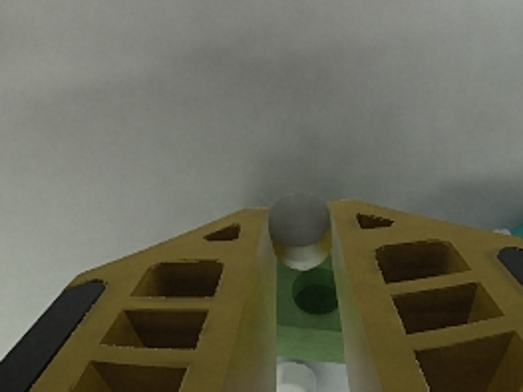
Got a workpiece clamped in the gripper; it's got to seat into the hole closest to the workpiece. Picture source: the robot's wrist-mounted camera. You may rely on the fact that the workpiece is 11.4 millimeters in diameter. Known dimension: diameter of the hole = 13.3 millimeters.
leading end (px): [304, 261]
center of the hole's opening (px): [318, 290]
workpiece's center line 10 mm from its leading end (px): [301, 240]
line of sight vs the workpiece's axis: 24°
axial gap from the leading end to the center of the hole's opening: 26 mm
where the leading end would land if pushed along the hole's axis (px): [305, 305]
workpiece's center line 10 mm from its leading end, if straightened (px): [304, 238]
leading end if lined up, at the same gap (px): [320, 244]

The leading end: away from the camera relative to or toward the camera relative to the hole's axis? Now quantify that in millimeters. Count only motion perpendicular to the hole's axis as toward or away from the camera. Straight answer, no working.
toward, 4 mm

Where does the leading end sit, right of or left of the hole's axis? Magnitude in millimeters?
left, 3 mm

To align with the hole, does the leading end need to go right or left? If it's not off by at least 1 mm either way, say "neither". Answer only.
right
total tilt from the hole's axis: 4°
